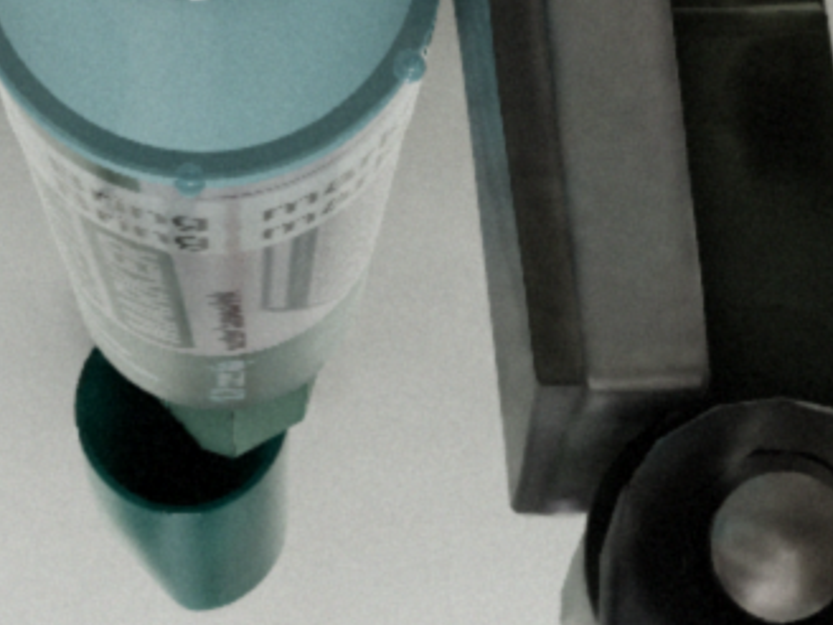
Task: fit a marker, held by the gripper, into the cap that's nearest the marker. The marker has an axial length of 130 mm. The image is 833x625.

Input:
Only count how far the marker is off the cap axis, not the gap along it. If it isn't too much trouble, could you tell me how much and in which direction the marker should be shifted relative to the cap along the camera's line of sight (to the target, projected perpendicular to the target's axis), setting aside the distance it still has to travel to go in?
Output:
3 mm away from the camera
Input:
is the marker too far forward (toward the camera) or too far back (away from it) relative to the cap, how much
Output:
too far forward, 3 mm
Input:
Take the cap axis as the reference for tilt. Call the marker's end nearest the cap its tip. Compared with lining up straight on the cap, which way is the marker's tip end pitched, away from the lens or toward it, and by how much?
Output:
Away from the lens, 8.6°
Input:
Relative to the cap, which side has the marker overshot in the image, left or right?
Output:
Right
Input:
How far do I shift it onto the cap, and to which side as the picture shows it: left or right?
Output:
3 mm to the left
